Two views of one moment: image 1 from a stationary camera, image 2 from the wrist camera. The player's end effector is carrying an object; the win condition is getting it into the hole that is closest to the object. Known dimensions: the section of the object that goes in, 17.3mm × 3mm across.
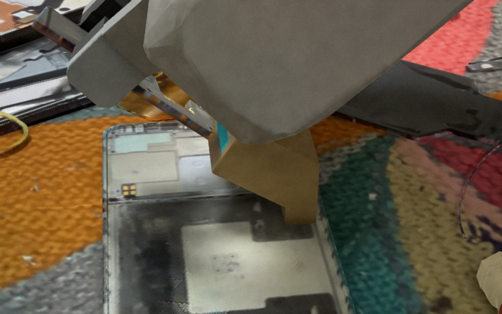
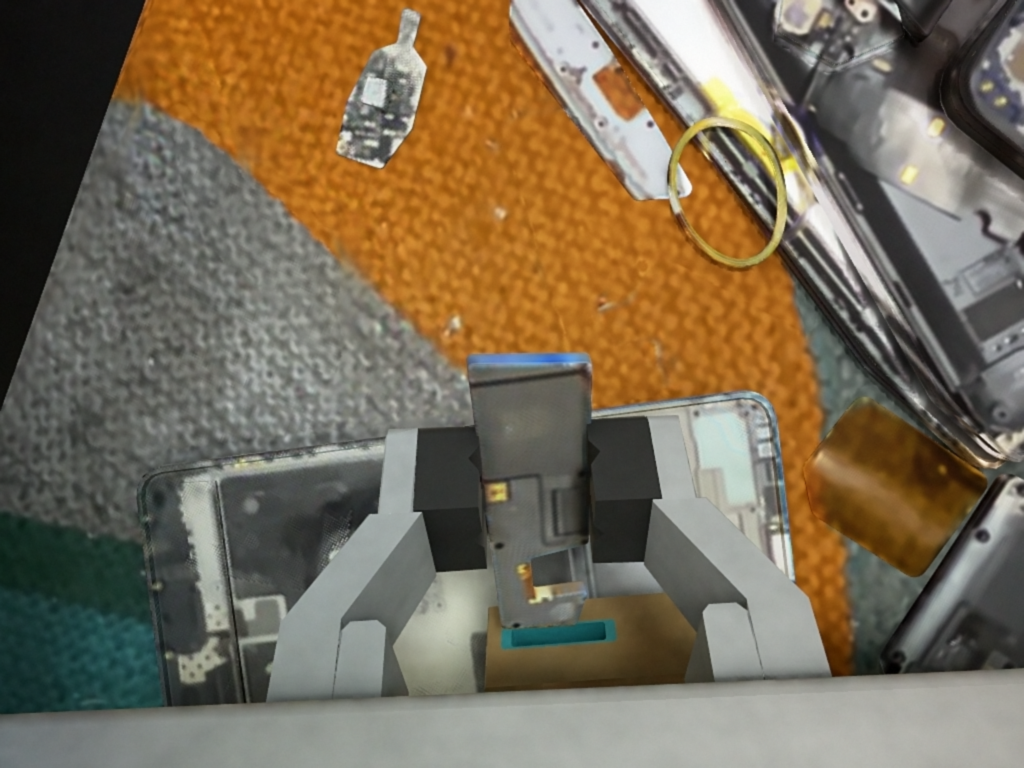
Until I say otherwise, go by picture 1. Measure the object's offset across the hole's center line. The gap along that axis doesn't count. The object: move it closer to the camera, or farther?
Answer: Farther

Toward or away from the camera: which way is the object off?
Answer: Toward the camera

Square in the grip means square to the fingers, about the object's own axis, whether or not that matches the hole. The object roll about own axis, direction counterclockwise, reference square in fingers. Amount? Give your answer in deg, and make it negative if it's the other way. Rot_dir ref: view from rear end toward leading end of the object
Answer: 5

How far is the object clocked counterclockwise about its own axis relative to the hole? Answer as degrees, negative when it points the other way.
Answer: 7

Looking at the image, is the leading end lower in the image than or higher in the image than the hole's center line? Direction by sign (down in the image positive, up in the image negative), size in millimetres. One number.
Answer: 1.4

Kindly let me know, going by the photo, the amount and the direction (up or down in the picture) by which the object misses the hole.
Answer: Down, 1.4 mm

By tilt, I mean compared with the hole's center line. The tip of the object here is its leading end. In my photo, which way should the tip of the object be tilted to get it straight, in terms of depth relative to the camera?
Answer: Away from the camera

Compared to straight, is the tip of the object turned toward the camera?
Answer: Yes

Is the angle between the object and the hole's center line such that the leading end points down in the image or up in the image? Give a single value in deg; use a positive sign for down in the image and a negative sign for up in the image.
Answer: 7

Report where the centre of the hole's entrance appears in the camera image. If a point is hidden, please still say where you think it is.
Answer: [222, 129]

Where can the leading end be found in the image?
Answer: [213, 130]

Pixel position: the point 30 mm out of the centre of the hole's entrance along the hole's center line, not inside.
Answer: [142, 89]

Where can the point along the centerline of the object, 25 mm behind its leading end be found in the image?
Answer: [150, 88]

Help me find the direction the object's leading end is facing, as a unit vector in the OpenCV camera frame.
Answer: [0.79, 0.52, 0.33]

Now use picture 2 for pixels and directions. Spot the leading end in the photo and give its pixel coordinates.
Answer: [541, 623]

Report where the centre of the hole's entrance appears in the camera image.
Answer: [558, 634]

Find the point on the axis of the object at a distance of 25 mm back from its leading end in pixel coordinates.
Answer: [538, 540]

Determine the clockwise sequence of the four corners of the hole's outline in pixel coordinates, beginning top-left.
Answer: [511, 629], [604, 621], [606, 639], [511, 647]

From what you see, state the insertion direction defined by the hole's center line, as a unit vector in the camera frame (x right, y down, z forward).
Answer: [0.14, 0.82, 0.56]

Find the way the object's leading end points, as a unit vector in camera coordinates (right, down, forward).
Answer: [0.04, 0.77, 0.63]

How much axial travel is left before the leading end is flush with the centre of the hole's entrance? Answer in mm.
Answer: 3.4 mm

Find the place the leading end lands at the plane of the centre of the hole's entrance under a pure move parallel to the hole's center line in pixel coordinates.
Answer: [543, 635]

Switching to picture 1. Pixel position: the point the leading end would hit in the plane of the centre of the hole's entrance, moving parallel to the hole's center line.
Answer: [222, 134]

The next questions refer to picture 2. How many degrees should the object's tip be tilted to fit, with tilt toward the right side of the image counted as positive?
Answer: 5°
